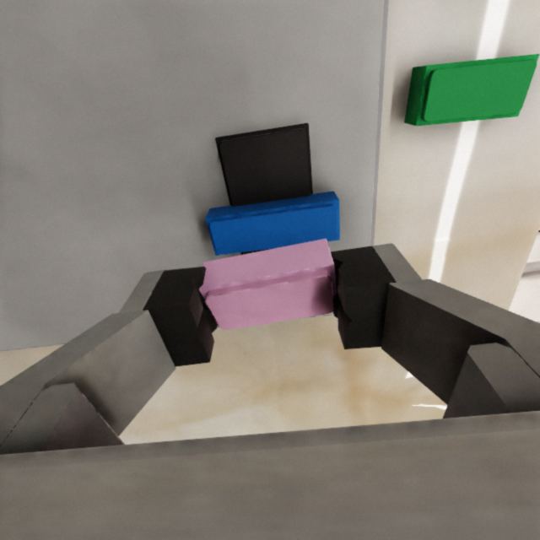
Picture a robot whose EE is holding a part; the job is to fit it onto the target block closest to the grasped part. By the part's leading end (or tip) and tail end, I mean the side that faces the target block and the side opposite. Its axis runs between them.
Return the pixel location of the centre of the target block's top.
[274, 231]
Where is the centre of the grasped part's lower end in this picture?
[269, 273]
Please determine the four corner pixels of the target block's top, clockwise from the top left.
[207, 222], [337, 204], [338, 240], [216, 256]
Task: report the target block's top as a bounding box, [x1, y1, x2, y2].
[207, 204, 338, 256]
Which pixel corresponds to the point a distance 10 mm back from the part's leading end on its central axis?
[271, 300]
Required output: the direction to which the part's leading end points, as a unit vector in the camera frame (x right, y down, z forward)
[-0.04, -0.67, 0.74]
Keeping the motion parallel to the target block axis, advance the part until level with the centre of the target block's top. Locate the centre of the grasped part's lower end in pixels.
[269, 226]
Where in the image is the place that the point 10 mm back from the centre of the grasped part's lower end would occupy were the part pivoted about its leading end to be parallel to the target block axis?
[270, 295]
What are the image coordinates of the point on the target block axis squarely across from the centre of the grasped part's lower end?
[276, 278]
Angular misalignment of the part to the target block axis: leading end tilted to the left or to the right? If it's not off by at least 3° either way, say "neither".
neither
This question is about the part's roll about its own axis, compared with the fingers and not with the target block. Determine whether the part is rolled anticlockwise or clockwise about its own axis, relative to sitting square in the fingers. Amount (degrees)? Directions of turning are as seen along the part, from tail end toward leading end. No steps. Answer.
5° anticlockwise
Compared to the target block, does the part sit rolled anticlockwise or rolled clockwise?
Anticlockwise
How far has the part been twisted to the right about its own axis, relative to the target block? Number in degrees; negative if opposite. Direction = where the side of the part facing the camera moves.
-4
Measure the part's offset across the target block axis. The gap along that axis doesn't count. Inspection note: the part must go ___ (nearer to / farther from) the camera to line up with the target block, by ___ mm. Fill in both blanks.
Farther from, 2 mm
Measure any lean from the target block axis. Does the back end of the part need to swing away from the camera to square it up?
No
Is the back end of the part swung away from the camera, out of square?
Yes
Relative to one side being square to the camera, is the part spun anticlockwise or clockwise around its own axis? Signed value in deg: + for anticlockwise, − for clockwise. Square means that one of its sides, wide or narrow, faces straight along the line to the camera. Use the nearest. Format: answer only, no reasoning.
10
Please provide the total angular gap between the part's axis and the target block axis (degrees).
10
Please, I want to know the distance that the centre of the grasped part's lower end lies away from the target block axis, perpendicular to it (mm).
3
